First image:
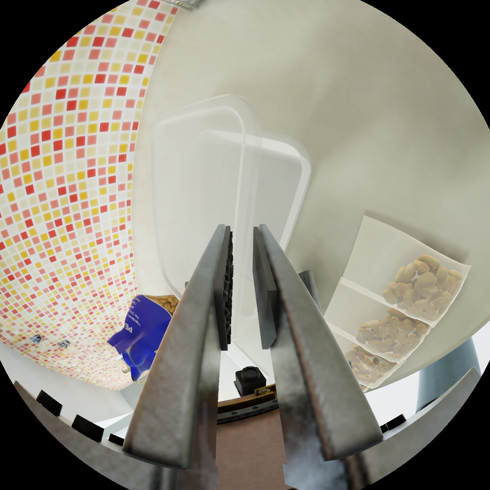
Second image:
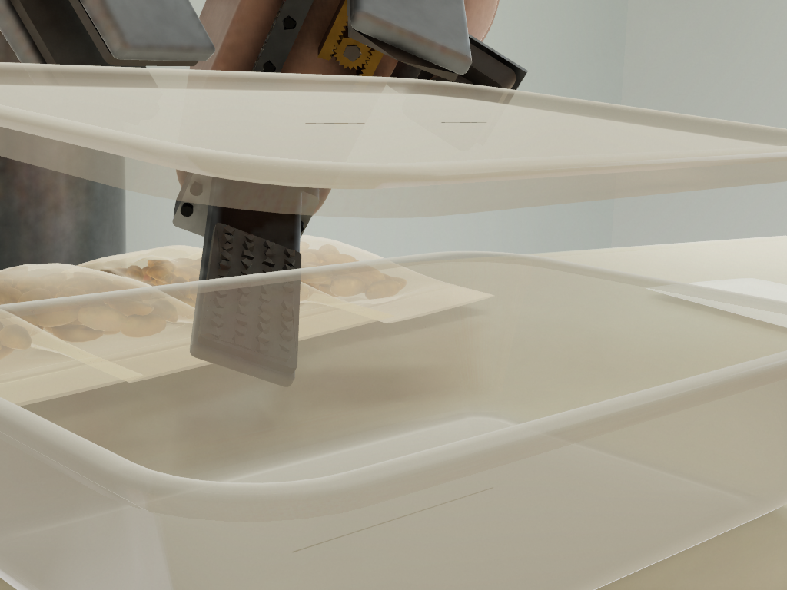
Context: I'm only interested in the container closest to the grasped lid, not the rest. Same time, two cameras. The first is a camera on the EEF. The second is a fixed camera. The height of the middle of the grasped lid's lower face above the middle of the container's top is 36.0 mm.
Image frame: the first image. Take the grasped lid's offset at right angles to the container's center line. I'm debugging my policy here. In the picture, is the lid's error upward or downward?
Upward
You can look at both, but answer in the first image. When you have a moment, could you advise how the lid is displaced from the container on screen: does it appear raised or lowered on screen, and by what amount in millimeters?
Raised, 8.1 mm
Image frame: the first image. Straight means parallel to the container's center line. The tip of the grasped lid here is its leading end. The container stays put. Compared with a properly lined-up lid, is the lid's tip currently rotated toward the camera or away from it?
The tip is rotated 4° toward the camera.
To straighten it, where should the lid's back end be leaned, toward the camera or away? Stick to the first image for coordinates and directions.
It should be leaned toward the camera.
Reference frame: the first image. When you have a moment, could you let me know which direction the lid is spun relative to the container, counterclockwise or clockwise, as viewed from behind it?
Counterclockwise
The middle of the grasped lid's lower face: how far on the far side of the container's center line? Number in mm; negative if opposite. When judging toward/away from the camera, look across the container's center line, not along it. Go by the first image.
-2.2
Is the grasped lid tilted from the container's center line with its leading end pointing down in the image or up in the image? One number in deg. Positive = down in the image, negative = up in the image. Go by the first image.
1
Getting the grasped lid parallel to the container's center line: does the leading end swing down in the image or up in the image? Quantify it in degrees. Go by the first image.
1° up
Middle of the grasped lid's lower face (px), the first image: (186, 230)
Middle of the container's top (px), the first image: (222, 228)
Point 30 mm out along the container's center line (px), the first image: (194, 238)
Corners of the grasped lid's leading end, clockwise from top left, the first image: (155, 118), (268, 89), (235, 350), (164, 279)
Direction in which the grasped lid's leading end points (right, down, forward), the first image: [0.68, -0.29, 0.68]
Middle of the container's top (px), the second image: (407, 324)
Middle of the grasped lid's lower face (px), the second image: (395, 131)
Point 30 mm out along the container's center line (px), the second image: (413, 163)
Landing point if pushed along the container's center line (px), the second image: (388, 333)
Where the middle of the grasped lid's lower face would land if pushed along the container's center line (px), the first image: (221, 219)
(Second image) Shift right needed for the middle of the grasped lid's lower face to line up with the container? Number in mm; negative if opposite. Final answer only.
3.4
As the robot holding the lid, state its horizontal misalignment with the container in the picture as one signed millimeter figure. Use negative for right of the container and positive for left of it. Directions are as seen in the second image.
+3.4 mm
